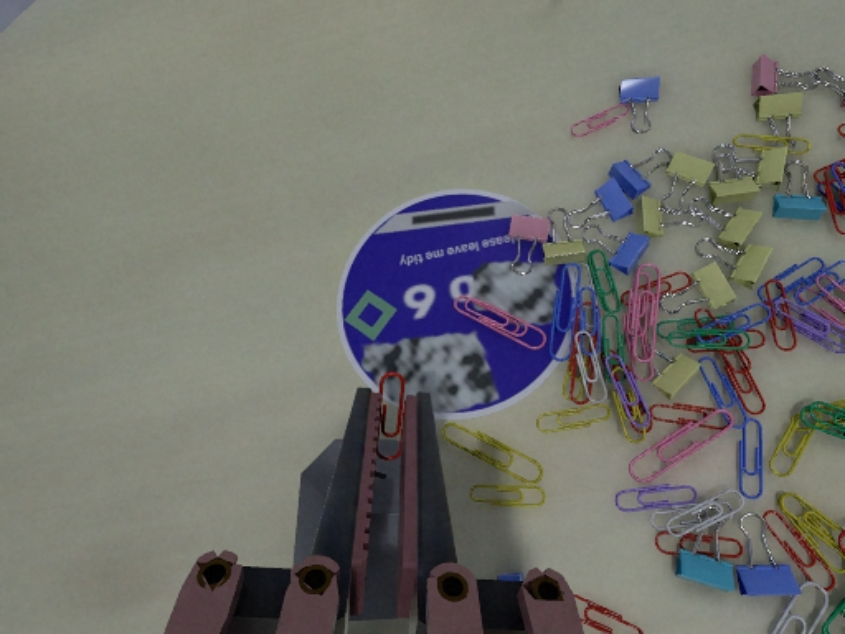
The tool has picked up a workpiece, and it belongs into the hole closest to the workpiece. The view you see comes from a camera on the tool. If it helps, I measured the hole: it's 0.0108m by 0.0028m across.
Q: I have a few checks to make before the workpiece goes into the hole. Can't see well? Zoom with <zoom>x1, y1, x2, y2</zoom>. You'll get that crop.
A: <zoom>310, 340, 540, 570</zoom>
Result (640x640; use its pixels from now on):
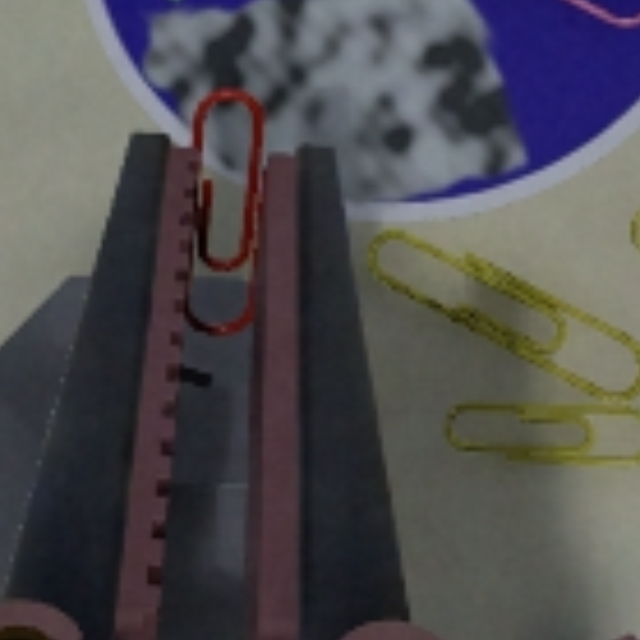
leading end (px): (216, 333)
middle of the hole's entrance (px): (172, 369)
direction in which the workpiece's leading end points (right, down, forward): [-0.10, 0.88, 0.46]
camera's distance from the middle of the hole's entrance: 19.4 cm
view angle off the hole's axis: 54°
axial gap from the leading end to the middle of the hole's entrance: 14 mm
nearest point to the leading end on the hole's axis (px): (186, 273)
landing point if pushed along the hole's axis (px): (201, 434)
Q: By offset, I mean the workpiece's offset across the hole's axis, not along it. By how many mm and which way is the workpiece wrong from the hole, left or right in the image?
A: 5 mm right
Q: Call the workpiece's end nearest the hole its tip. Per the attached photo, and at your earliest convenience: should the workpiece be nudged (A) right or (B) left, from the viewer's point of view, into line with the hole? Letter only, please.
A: B
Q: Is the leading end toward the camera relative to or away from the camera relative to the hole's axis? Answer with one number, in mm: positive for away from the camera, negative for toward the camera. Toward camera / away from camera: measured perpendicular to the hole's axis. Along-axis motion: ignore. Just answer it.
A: -12
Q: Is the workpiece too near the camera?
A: Yes
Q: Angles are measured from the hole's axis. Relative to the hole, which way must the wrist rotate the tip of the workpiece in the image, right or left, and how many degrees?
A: Left, 3 degrees
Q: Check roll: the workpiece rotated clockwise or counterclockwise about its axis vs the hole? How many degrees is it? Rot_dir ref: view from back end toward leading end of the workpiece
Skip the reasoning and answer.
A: 23° counterclockwise
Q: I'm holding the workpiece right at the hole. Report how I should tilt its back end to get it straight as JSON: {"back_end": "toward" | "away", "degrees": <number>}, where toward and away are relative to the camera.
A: {"back_end": "away", "degrees": 8}
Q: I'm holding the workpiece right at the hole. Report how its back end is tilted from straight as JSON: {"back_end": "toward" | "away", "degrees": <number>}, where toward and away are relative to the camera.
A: {"back_end": "toward", "degrees": 8}
